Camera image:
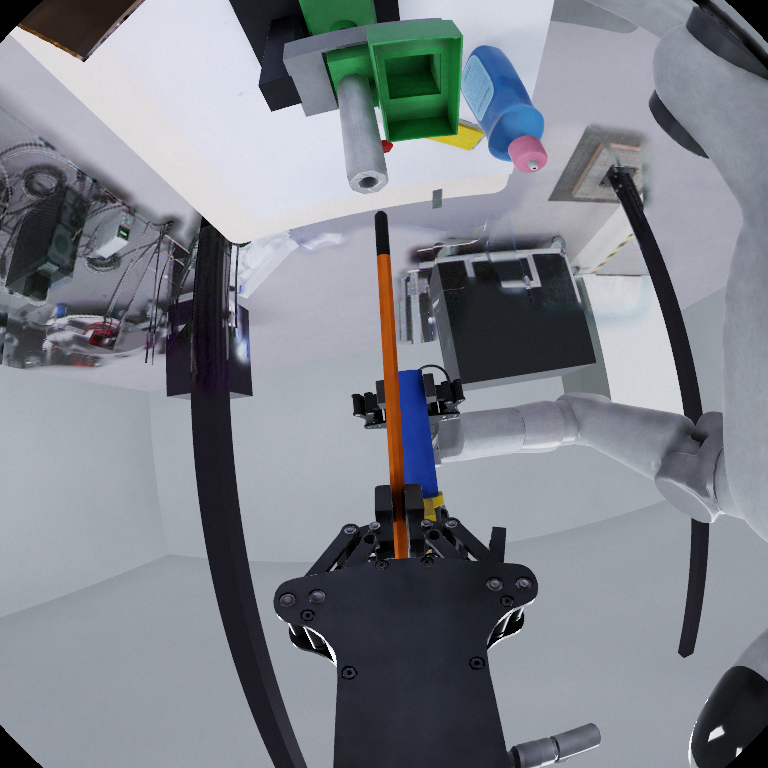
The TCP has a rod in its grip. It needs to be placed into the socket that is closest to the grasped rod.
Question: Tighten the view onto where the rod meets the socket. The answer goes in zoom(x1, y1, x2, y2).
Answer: zoom(320, 140, 450, 270)
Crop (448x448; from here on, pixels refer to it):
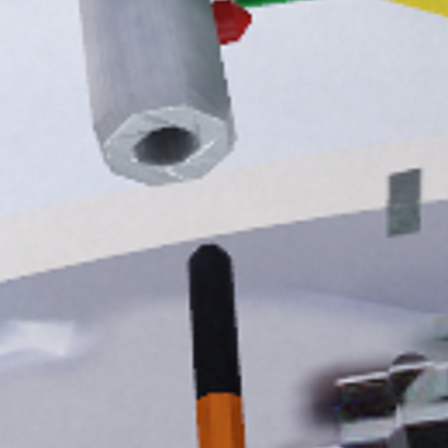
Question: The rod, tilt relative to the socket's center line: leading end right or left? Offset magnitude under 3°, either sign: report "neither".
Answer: Right
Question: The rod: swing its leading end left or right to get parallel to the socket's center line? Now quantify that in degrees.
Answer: Left, 4°
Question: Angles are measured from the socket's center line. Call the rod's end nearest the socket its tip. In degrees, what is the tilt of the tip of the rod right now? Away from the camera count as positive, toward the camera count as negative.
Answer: -4°
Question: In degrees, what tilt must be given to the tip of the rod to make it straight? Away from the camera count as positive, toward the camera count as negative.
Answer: +4°
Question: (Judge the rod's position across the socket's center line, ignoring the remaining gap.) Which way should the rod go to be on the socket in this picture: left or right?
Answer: left
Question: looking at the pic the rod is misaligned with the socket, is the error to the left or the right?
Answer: to the right
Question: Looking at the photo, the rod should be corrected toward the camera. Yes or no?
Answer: No
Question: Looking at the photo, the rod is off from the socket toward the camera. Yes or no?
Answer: Yes
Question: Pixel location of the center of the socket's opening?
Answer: (168, 148)
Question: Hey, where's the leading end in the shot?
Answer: (208, 249)
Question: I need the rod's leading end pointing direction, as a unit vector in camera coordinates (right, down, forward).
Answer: [-0.06, -1.00, 0.07]
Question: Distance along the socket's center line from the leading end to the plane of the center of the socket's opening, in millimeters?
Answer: 27.6 mm
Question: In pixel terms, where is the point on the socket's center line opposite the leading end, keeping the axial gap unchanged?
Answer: (187, 272)
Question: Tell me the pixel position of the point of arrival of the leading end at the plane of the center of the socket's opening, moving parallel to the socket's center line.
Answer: (187, 124)
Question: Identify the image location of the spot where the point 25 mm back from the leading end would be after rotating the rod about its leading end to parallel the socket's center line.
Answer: (230, 380)
